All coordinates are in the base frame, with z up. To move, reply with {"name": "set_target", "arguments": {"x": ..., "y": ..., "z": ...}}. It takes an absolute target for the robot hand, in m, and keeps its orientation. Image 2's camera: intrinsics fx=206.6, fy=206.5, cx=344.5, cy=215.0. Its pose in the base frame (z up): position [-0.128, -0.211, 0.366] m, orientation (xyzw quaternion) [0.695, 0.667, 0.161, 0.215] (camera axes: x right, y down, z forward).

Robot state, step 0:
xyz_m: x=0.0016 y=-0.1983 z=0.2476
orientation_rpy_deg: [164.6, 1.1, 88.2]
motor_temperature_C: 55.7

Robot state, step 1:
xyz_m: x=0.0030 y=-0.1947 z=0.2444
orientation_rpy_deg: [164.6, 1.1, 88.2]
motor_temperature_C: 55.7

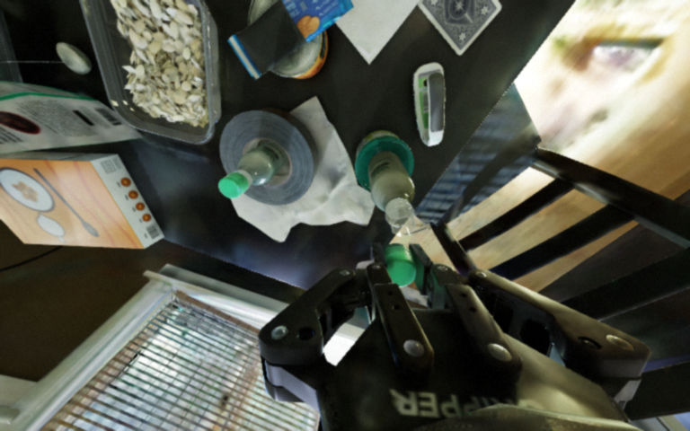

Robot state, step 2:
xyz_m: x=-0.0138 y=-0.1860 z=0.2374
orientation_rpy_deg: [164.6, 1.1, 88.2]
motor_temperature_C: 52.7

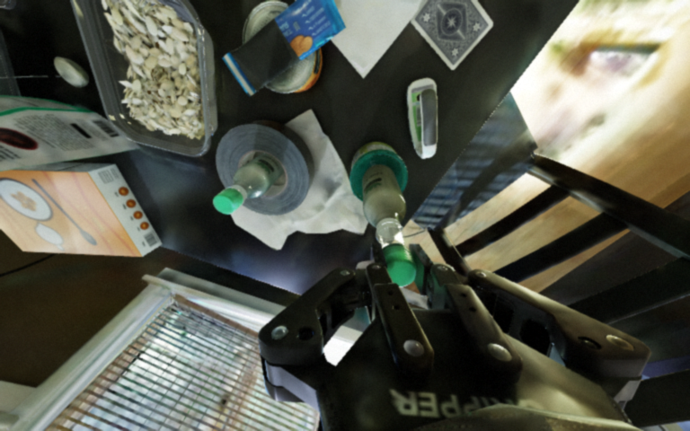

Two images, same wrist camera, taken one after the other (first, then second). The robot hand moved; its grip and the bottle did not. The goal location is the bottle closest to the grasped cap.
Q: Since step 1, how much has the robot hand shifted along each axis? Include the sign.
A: x=-0.0168 y=0.0087 z=-0.0070
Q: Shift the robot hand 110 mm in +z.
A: {"name": "set_target", "arguments": {"x": -0.0138, "y": -0.1860, "z": 0.3474}}
